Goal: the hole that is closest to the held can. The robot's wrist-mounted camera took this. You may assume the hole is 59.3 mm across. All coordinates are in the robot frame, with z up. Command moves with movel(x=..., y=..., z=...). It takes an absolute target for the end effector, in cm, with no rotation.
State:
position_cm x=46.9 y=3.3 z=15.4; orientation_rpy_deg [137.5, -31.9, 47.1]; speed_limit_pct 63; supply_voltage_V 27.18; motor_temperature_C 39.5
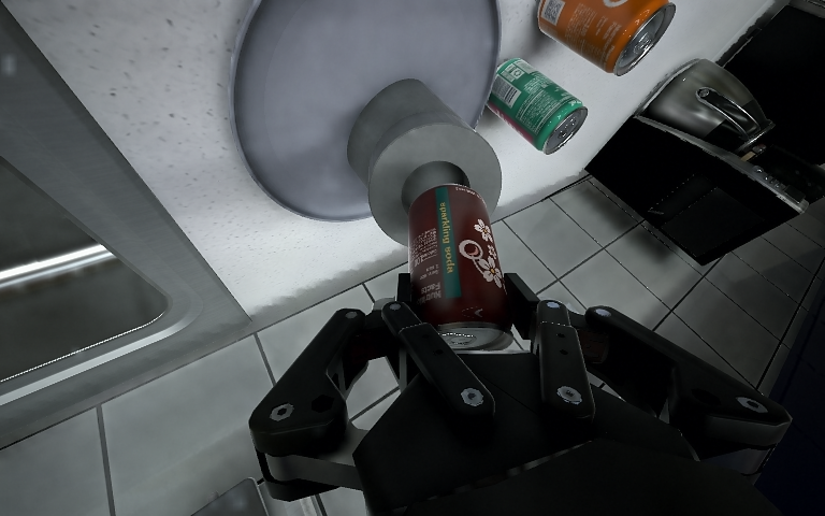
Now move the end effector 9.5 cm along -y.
movel(x=46.9, y=-6.2, z=15.4)
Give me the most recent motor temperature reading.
39.5 C
